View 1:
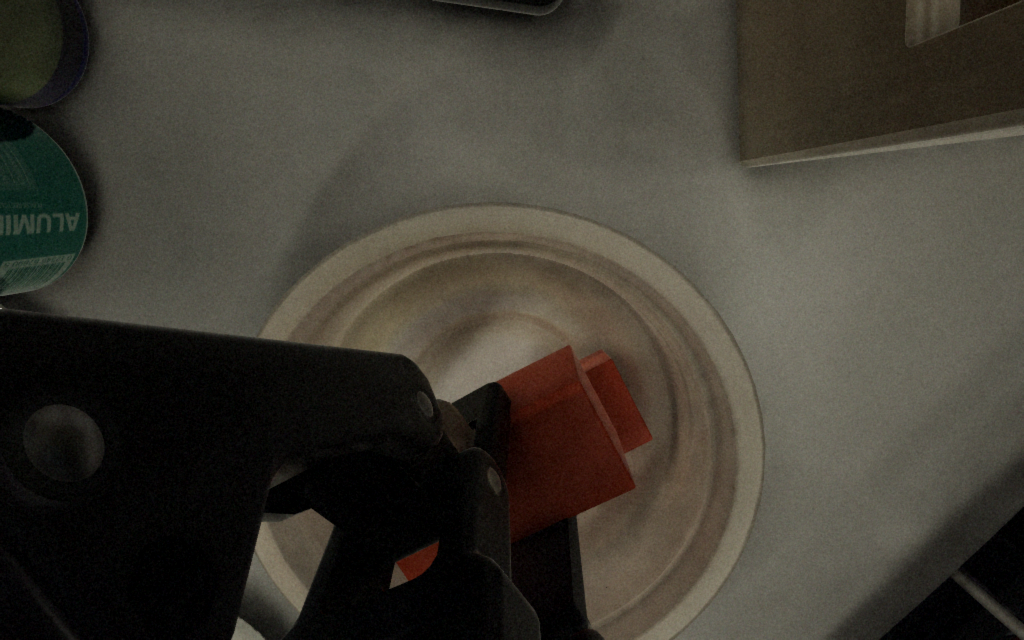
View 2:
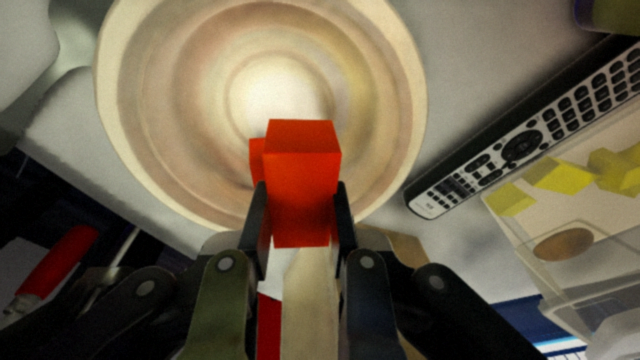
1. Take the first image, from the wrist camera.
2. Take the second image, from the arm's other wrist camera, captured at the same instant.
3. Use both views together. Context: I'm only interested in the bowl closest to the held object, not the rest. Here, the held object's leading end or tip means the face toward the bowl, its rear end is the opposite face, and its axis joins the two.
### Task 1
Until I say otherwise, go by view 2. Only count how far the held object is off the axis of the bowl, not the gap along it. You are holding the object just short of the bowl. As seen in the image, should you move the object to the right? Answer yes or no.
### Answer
No
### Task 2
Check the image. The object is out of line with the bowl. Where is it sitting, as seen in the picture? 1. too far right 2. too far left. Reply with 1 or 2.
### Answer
1
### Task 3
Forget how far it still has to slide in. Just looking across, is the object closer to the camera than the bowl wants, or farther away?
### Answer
farther away
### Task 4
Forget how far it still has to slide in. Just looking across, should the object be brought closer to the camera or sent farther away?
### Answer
closer
